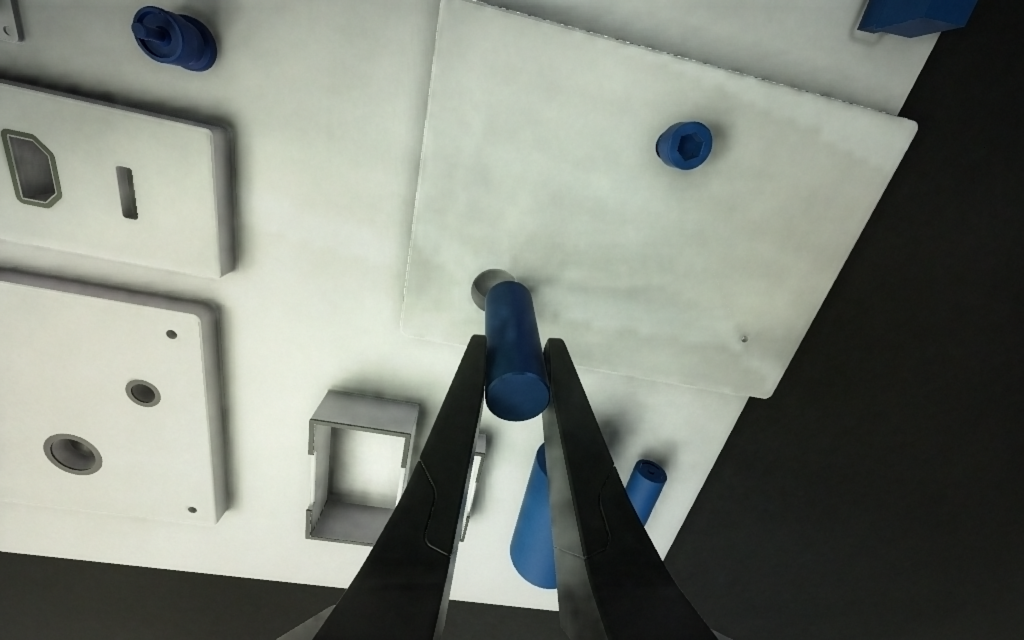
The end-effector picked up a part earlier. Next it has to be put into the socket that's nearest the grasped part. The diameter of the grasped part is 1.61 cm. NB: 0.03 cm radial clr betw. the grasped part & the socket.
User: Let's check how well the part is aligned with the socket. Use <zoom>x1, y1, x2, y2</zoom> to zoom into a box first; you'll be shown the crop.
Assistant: <zoom>410, 230, 600, 420</zoom>
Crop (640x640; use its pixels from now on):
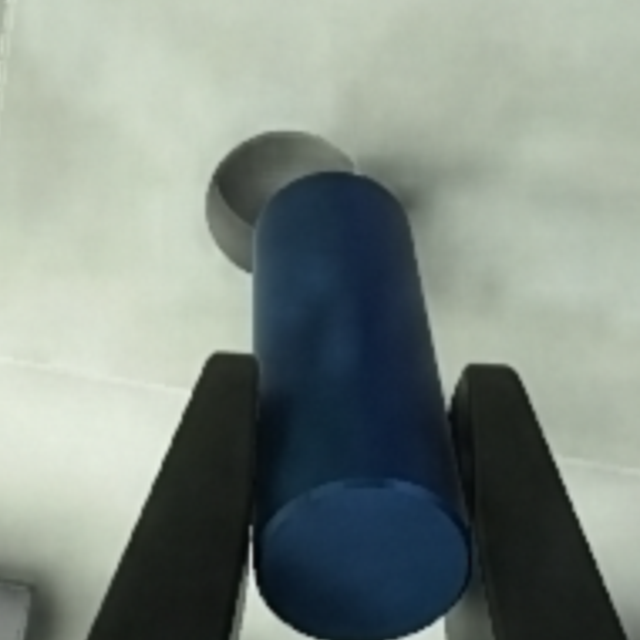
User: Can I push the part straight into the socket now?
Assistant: Not yet. Tilt the part's back end 7° closer to the camera, pivoting on its leading end. Move the part 5 mm left and 1 mm closer to the camera. Then slide it straight in.
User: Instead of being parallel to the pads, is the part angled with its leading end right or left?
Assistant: left
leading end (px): (332, 240)
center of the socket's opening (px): (287, 208)
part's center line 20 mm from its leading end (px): (342, 348)
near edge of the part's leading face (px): (330, 168)
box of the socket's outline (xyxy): [206, 131, 367, 282]
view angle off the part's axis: 29°
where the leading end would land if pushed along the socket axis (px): (330, 219)
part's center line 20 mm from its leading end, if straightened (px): (337, 323)
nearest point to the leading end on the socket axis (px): (287, 228)
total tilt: 7°
